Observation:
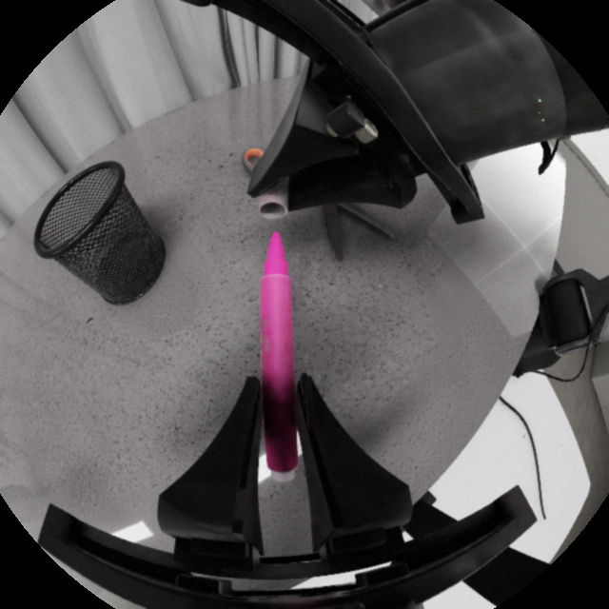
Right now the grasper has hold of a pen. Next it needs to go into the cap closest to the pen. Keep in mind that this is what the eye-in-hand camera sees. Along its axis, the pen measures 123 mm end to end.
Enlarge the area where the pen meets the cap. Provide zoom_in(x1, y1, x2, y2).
zoom_in(220, 200, 330, 310)
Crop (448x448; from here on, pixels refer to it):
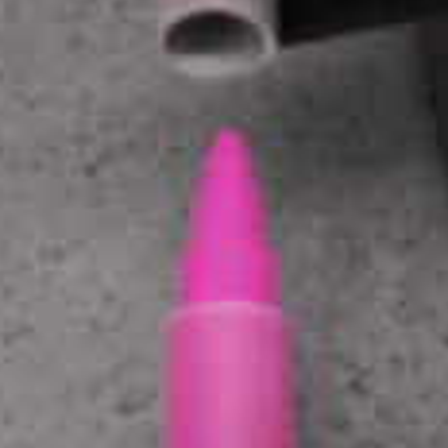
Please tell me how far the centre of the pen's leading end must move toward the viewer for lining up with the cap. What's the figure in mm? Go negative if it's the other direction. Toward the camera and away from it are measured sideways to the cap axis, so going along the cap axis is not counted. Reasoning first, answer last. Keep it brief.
Leading end at [228, 130], cap at [214, 44]
Gap along the axis ≈ 7.5 mm
Pushed straight in, it lands at [230, 84]
Its miss has a component of 39.1 px away from the viewer
Scale that way ≈ 4.89 px/mm
Offset = 39.1 / 4.89 = 8.0 mm
So: 8.0
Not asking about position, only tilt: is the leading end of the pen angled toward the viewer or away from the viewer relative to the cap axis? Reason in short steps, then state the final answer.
Leading end at [228, 130]
30 mm back along its center line: [228, 360]
If it were straight, that would be at [222, 348]
The difference has a component of 13.7 px away from the viewer
At about 3.34 px/mm, that's 13.7 / 3.34 = 4.1 mm
Its back end leans asin(4.1 / 30) = 8° that way, so its leading end points toward the viewer
So: toward
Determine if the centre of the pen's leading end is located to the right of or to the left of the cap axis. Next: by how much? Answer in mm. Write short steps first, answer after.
Leading end at [228, 130], cap at [214, 44]
Gap along the axis ≈ 7.5 mm
Pushed straight in, it lands at [230, 84]
Its miss has a component of 17.7 px to the right
Scale that way ≈ 7.9 px/mm
Offset = 17.7 / 7.9 = 2.2 mm
So: right, 2.2 mm
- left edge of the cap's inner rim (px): [163, 43]
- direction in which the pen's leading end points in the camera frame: [-0.03, -0.98, 0.18]
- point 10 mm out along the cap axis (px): [211, 108]
